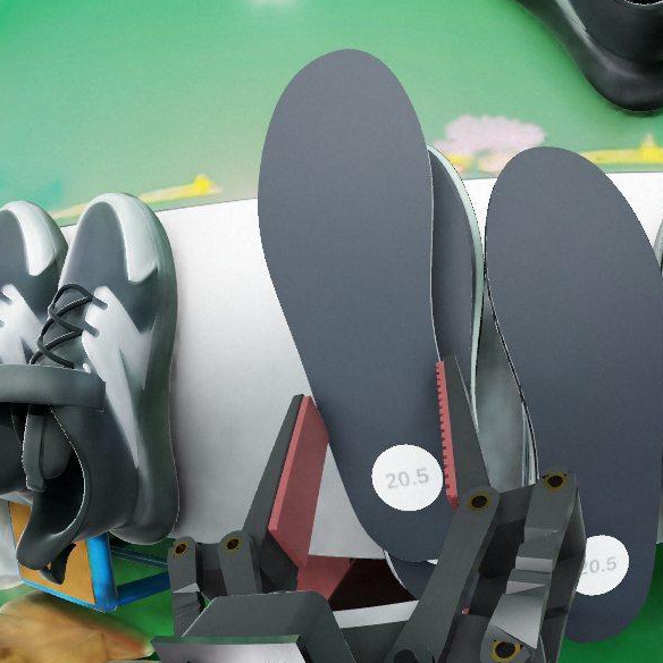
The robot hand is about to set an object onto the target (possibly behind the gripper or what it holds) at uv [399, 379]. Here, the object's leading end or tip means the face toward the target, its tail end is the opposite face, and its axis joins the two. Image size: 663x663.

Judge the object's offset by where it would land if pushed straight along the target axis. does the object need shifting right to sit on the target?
yes
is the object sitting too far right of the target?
no
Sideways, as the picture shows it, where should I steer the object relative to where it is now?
Further right
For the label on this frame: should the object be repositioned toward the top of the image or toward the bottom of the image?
Bottom
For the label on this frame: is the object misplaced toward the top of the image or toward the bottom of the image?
Top
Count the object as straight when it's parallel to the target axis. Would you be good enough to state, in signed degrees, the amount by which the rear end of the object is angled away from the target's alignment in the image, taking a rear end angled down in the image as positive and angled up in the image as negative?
+6°
